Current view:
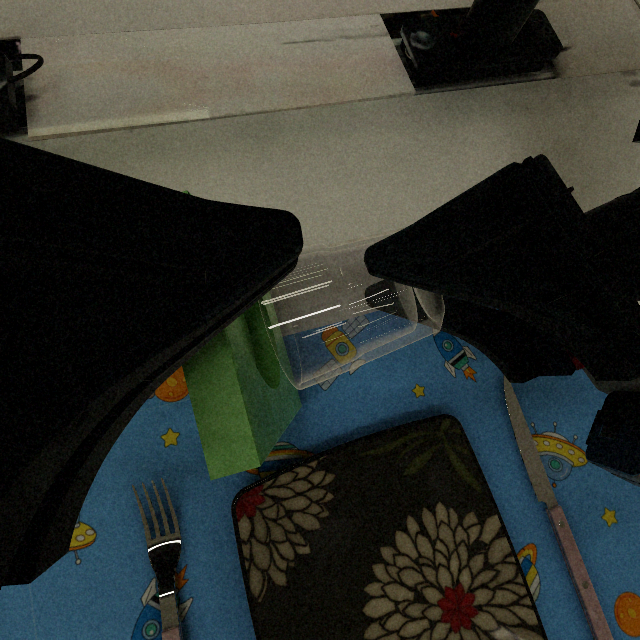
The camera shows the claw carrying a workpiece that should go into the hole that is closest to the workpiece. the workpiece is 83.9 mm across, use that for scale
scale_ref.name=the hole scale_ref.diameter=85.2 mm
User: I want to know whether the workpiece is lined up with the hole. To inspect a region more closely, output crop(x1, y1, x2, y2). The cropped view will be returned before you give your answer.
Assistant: crop(180, 200, 420, 440)
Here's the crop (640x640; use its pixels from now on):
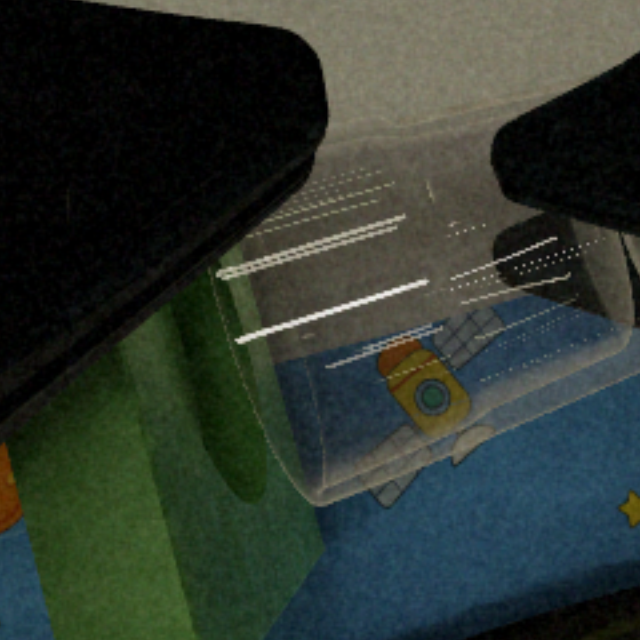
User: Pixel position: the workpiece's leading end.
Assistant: (266, 331)
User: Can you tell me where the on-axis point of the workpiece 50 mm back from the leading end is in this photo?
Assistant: (473, 264)
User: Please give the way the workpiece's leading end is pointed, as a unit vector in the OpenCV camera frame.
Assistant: [-0.95, 0.30, 0.07]
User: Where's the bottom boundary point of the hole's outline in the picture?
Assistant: (260, 498)
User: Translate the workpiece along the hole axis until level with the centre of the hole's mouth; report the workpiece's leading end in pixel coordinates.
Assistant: (212, 347)
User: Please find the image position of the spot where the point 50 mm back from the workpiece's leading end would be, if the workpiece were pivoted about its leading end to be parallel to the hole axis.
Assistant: (474, 269)
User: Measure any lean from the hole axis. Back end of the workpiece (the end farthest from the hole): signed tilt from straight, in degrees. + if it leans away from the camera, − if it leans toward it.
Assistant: -1.8°
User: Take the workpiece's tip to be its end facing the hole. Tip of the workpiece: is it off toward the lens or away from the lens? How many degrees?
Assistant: Away from the lens, 1.8°
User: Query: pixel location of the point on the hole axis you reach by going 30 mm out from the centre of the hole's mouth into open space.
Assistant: (330, 290)
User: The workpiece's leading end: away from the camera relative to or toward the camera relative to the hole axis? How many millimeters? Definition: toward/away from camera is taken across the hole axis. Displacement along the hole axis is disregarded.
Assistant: Hard to tell from this view: probably between 8.0 mm toward and 5.0 mm away. I'd look again from closer, or from another side.
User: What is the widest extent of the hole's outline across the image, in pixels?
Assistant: 369 px
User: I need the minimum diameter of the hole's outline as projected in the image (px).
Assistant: 80 px
